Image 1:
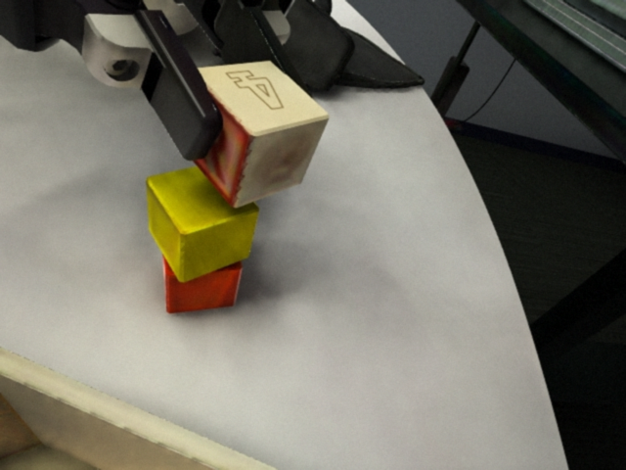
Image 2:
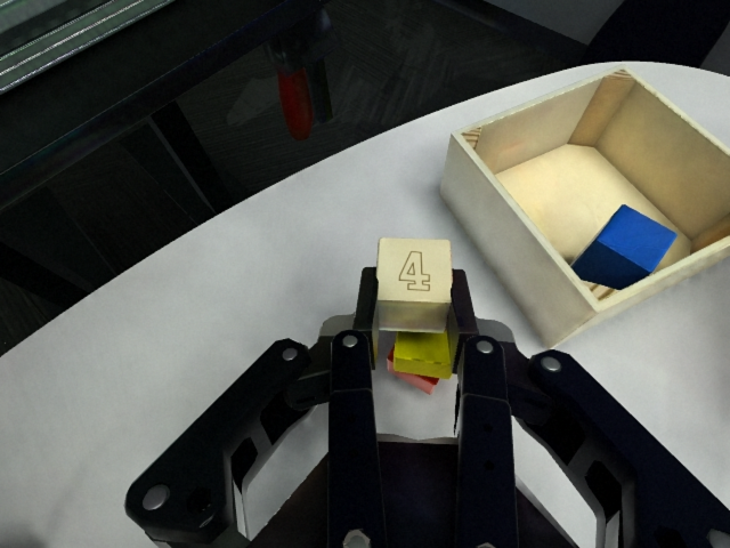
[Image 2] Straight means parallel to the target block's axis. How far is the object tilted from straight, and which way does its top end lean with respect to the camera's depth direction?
5.4 degrees, top end away from the camera

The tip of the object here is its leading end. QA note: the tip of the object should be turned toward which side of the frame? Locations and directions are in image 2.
Left

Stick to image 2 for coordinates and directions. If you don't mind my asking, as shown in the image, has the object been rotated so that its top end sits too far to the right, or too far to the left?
Its top end sits 1.8° too far to the left.

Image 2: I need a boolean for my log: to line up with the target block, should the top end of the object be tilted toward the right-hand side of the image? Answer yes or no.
yes

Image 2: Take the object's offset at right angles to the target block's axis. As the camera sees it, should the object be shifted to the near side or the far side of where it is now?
the near side

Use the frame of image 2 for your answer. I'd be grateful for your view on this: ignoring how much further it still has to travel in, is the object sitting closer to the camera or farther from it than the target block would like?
farther

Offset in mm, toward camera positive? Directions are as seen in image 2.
-6.3 mm

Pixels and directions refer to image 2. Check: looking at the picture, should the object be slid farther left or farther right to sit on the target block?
Farther right

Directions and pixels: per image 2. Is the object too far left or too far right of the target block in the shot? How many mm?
Left, 10.6 mm

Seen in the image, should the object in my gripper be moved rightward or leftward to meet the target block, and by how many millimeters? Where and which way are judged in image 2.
Rightward, 10.6 mm

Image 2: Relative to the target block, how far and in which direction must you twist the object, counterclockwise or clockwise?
Twist it 6.4° clockwise.

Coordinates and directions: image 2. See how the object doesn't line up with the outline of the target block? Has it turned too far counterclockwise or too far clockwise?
counterclockwise
